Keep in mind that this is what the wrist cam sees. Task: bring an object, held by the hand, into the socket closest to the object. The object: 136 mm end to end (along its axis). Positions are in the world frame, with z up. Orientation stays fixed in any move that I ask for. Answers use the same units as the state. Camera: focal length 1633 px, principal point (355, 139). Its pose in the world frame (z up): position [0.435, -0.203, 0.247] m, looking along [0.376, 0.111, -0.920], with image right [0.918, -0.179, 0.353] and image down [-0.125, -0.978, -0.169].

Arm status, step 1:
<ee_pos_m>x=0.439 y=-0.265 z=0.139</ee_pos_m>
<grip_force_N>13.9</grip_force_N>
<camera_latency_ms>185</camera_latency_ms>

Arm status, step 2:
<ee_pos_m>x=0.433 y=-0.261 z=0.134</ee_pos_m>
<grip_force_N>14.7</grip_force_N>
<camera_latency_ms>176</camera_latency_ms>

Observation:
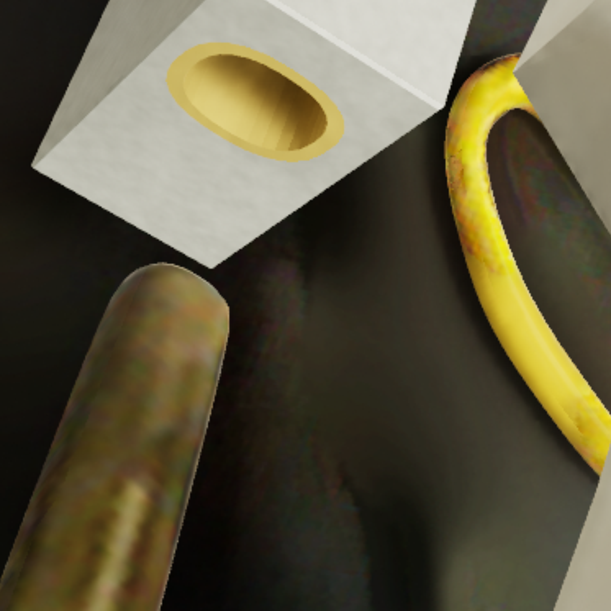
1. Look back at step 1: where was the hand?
x=0.439 y=-0.265 z=0.139

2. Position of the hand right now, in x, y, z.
x=0.433 y=-0.261 z=0.134

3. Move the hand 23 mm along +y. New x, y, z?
x=0.433 y=-0.238 z=0.134

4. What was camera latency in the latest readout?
176 ms

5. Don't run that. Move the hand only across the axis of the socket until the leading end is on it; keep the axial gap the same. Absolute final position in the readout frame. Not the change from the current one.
x=0.433 y=-0.262 z=0.132
